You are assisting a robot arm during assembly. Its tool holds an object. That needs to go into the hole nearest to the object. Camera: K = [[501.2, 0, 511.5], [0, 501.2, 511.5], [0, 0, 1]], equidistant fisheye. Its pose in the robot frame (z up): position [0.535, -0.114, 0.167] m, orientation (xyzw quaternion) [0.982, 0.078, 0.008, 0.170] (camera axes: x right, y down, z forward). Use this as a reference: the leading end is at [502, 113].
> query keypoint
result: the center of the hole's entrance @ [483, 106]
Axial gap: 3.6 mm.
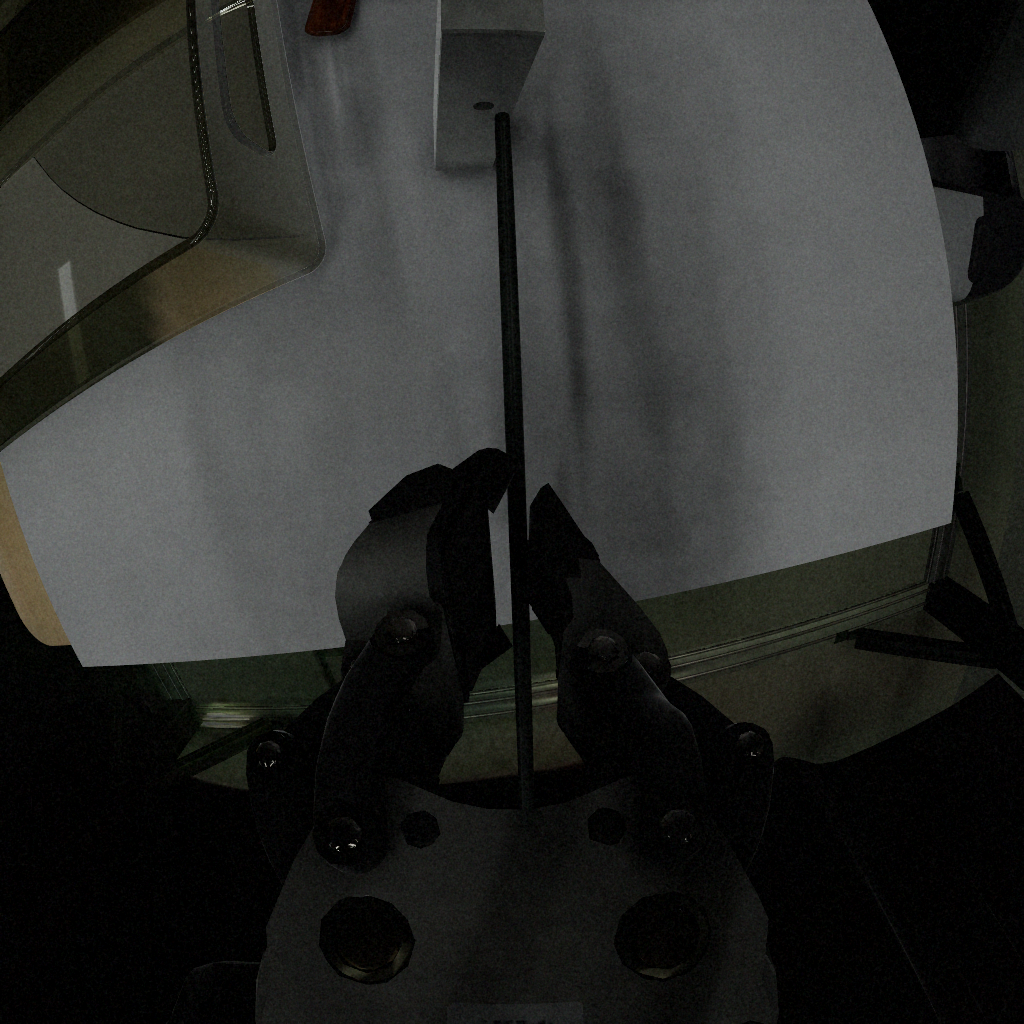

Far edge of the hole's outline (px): [484, 110]
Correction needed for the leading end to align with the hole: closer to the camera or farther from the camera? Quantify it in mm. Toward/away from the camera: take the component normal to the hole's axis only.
Farther, 2 mm
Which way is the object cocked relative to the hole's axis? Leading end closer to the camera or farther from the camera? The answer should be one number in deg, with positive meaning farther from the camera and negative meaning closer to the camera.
0.9
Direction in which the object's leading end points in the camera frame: [-0.04, -0.95, -0.32]
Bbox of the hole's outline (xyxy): [473, 101, 494, 110]
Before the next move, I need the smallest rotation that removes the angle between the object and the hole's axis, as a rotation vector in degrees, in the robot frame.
[1, 0, 1]
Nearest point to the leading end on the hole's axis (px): [484, 117]
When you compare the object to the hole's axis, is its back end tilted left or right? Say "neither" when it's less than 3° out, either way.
neither
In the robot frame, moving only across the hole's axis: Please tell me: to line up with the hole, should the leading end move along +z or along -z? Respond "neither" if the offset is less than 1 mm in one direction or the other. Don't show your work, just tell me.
-z
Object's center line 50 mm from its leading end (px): [509, 297]
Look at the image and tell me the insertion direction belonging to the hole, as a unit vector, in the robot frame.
[-0.20, 0.98, 0.00]
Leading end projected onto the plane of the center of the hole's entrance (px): [501, 101]
